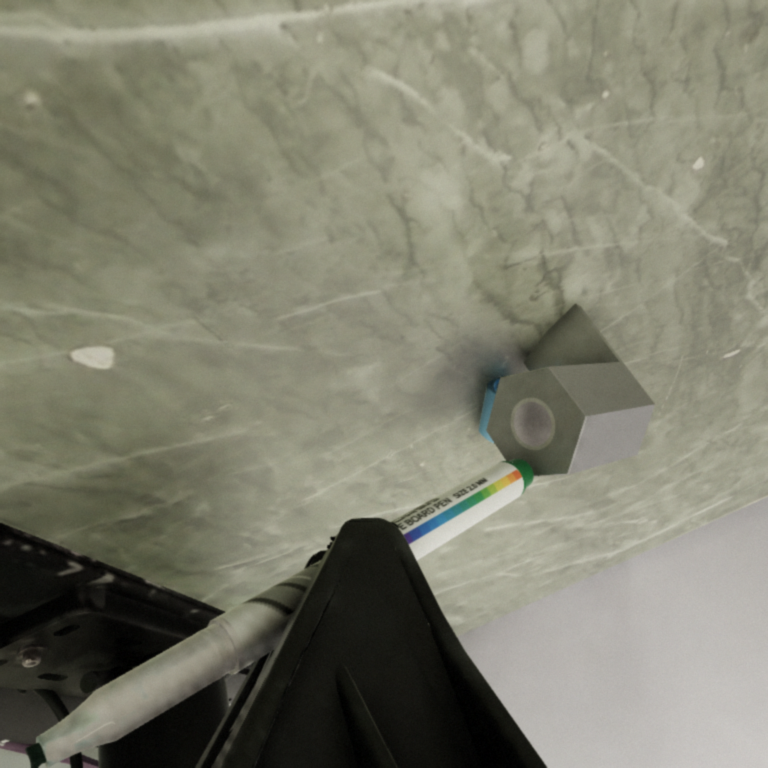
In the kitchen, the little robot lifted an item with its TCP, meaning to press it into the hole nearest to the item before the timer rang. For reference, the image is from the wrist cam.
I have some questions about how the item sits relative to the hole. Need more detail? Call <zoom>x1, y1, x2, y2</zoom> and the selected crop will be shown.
<zoom>400, 370, 600, 570</zoom>
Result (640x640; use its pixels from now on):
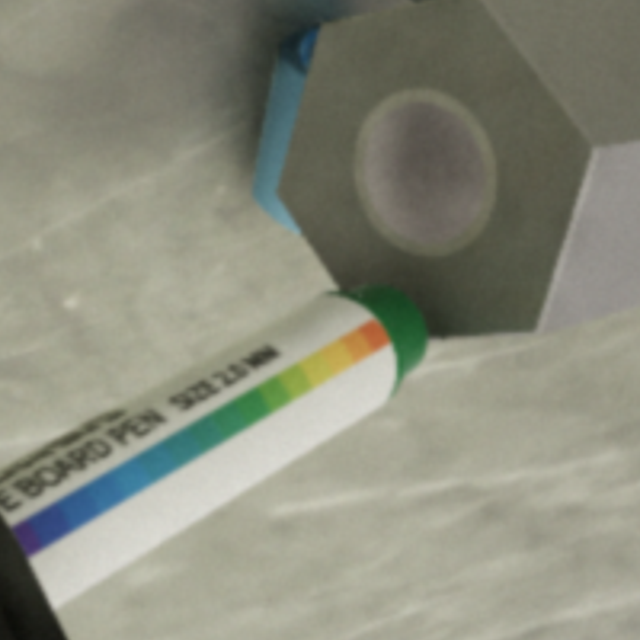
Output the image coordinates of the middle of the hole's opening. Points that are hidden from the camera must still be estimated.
(423, 172)
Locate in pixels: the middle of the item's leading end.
(386, 328)
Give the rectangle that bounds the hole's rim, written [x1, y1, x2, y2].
[364, 101, 485, 243]
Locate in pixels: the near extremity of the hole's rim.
(482, 157)
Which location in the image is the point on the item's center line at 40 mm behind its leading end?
(113, 487)
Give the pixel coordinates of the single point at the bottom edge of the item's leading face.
(402, 375)
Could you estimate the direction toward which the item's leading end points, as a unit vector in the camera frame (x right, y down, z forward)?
[0.68, -0.20, 0.70]
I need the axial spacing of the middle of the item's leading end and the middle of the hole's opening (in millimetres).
2 mm
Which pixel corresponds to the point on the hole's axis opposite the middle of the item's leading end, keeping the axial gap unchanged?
(410, 174)
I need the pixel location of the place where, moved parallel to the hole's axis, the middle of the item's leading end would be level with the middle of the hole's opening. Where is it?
(399, 325)
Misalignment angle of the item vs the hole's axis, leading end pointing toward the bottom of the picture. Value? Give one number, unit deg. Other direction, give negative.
-9
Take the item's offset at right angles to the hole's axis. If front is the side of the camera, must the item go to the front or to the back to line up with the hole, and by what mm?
To the front, 7 mm.
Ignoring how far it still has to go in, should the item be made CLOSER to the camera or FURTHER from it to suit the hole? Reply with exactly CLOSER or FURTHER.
CLOSER
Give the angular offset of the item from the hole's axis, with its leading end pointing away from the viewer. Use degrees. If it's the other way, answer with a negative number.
2
